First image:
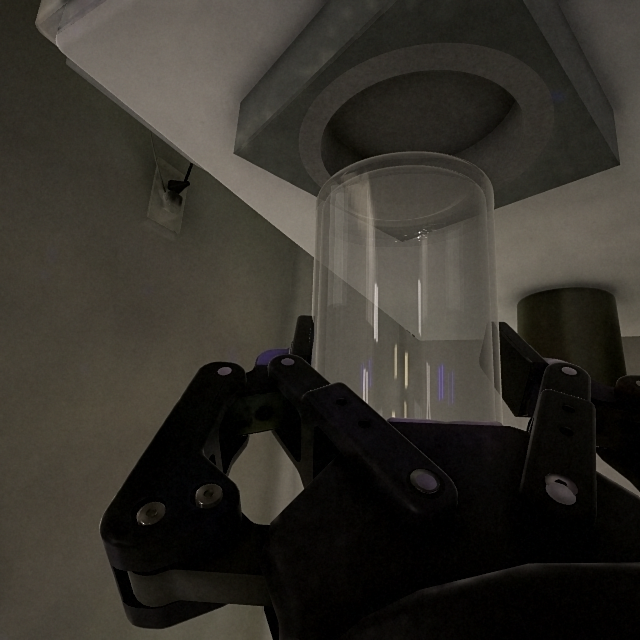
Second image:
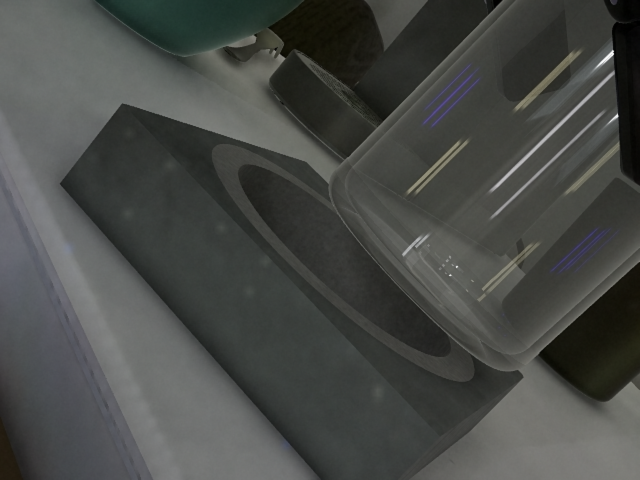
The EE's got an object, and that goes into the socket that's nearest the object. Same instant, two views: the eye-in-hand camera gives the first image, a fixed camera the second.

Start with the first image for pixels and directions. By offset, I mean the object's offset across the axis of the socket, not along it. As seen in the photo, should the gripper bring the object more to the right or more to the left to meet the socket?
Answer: It should bring it more to the right.
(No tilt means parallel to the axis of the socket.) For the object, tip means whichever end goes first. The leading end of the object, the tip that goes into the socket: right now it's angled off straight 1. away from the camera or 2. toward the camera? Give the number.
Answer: 2
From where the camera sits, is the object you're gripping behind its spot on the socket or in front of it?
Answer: Behind
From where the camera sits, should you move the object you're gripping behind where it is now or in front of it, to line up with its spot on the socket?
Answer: In front
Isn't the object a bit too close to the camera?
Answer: No
